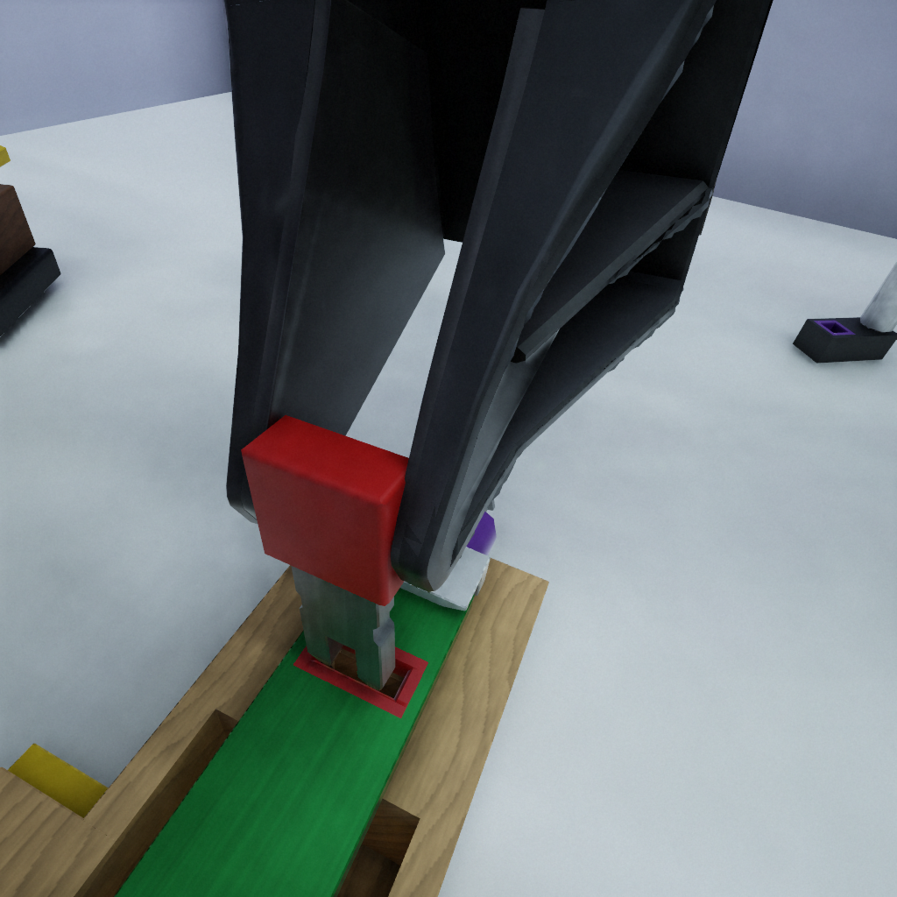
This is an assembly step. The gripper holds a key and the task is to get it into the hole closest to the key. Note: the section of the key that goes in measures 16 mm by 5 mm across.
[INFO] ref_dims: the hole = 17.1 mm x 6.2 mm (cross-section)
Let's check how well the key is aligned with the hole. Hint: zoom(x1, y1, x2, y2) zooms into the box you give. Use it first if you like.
zoom(200, 400, 640, 840)
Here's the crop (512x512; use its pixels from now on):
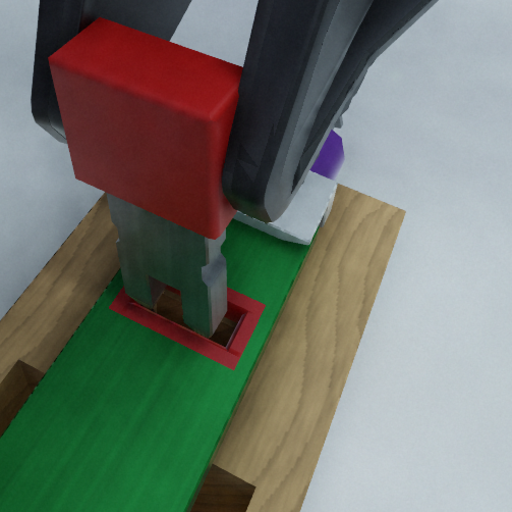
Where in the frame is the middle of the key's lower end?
x=177, y=314
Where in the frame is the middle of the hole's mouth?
x=188, y=306
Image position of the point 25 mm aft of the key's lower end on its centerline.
x=166, y=215
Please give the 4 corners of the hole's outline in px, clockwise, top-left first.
x=153, y=269, x=244, y=312, x=226, y=347, x=132, y=301
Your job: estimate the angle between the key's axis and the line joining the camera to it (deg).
30.7
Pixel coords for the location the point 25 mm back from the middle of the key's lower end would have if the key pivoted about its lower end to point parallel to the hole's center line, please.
x=176, y=224
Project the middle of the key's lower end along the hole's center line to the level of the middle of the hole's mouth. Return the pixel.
x=177, y=322
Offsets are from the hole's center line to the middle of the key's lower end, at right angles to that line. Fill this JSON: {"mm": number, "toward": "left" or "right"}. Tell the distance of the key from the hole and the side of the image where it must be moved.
{"mm": 1.8, "toward": "right"}
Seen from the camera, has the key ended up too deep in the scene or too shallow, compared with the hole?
Too shallow
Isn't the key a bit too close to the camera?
Yes
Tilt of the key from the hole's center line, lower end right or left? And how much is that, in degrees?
3.1 deg right
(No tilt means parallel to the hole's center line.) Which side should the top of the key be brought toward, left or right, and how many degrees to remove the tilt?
Right, 3.1°
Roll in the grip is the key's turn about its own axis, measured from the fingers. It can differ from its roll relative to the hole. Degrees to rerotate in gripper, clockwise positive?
-2.1°
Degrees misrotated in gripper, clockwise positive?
+2.1°
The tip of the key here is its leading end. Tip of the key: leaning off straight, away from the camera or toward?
Toward
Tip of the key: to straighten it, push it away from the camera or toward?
Away
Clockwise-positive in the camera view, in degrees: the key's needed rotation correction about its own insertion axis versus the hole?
-2.7°
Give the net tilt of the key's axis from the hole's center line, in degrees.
4.7
